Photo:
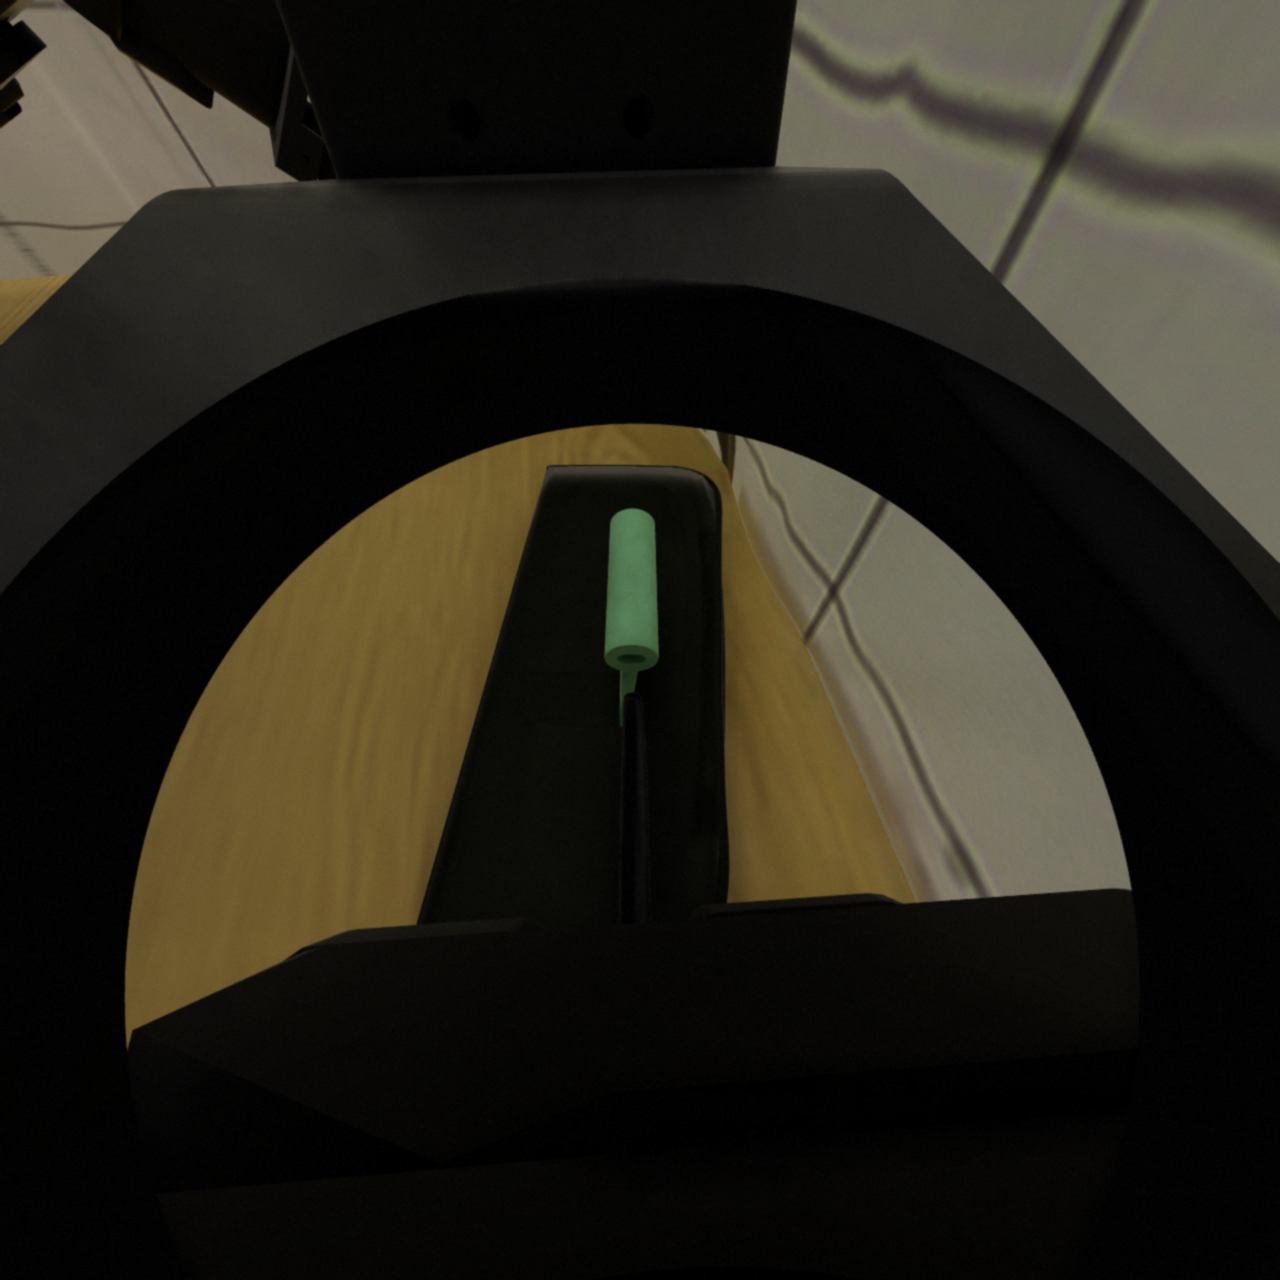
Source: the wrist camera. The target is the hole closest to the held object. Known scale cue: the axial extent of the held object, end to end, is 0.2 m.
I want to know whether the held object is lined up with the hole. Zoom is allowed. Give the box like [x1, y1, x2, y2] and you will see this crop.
[510, 610, 750, 850]
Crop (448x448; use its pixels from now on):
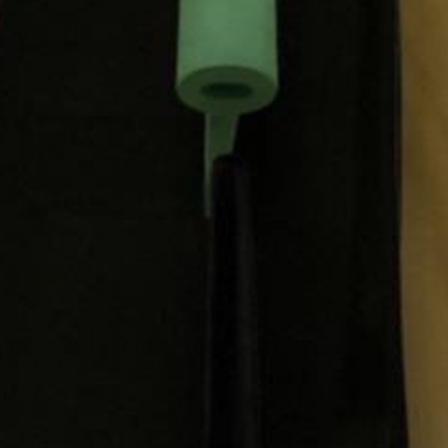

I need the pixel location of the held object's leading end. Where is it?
(228, 154)

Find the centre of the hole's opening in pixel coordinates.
(226, 91)

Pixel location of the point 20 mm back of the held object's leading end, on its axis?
(228, 316)

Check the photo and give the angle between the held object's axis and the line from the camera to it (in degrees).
79

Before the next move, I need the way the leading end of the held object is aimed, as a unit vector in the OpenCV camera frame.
[-0.01, -0.95, 0.30]

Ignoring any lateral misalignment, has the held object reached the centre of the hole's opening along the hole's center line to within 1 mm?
no

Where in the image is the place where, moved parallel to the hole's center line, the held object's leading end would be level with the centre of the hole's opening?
(229, 97)

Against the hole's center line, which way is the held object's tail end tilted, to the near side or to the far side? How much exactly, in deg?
15° to the far side

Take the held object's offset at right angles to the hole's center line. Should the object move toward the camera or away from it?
toward

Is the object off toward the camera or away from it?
away

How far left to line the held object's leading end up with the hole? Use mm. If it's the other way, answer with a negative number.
0.3

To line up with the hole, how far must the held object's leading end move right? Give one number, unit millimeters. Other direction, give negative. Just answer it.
-0.3
